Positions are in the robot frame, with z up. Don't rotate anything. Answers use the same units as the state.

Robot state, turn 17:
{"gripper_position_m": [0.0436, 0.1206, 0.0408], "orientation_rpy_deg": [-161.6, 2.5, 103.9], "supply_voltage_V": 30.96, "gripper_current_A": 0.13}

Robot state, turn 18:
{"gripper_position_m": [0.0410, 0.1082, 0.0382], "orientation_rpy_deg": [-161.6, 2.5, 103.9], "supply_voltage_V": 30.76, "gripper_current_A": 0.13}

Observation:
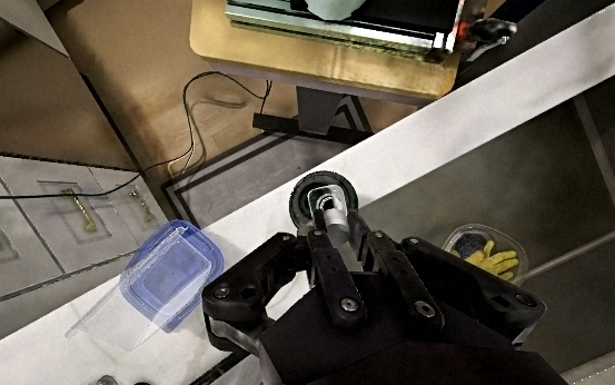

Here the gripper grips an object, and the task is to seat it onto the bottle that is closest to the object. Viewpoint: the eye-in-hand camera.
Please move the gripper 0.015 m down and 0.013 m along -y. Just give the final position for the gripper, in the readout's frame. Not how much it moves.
[0.0410, 0.0952, 0.0232]

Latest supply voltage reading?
30.76 V

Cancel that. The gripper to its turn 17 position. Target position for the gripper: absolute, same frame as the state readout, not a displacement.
[0.0436, 0.1206, 0.0408]
